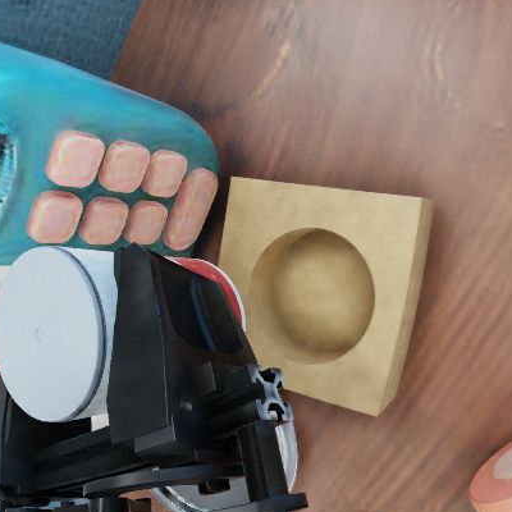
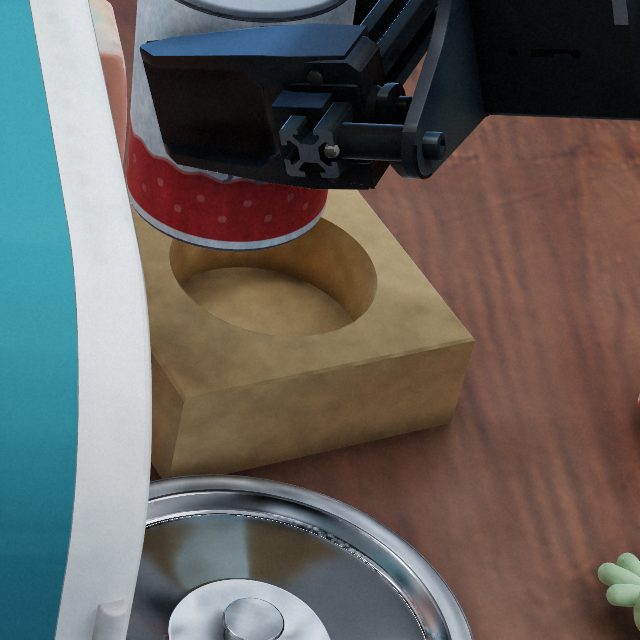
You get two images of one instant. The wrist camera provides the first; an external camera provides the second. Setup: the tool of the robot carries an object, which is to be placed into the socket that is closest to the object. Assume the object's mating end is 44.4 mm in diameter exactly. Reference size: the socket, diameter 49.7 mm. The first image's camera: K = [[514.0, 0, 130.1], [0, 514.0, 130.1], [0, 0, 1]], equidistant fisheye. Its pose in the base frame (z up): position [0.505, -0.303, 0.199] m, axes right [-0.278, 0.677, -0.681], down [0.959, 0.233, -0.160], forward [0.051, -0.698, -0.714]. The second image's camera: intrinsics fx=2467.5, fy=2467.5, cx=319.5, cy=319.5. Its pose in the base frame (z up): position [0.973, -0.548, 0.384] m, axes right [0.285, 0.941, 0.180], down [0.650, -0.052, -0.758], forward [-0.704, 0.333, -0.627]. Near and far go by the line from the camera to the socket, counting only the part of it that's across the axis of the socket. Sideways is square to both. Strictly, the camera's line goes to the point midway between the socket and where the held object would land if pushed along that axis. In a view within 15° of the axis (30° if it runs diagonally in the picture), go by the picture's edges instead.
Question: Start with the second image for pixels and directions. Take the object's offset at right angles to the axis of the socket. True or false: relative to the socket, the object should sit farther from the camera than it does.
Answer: True
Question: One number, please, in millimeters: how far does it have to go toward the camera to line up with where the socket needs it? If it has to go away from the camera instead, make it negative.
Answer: -23.1 mm
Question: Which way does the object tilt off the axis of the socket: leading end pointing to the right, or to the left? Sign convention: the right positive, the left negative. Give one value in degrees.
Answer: 4
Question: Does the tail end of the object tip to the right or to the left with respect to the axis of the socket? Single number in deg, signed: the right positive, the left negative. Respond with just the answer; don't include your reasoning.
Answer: -4
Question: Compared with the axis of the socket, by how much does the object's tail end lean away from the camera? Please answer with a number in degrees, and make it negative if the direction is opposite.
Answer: 1
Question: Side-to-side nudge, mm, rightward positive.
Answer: 14.0 mm
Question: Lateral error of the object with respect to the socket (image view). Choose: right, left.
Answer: Left
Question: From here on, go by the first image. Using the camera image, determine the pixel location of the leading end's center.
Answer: (190, 324)
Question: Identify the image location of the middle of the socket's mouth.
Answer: (308, 297)
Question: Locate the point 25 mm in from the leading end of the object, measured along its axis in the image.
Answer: (137, 329)
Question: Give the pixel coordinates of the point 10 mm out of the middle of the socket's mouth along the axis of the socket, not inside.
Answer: (296, 300)
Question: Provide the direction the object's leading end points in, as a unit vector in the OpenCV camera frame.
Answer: [0.71, 0.22, 0.67]
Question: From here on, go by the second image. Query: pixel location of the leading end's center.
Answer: (226, 193)
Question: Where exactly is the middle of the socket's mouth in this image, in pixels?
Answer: (273, 267)
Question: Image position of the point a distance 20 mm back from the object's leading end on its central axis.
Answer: (234, 117)
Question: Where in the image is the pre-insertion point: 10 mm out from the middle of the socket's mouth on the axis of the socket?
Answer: (281, 234)
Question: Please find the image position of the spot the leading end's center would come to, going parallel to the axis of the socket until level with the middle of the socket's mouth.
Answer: (202, 315)
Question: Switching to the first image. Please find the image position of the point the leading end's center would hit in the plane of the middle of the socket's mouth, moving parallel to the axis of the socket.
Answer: (245, 312)
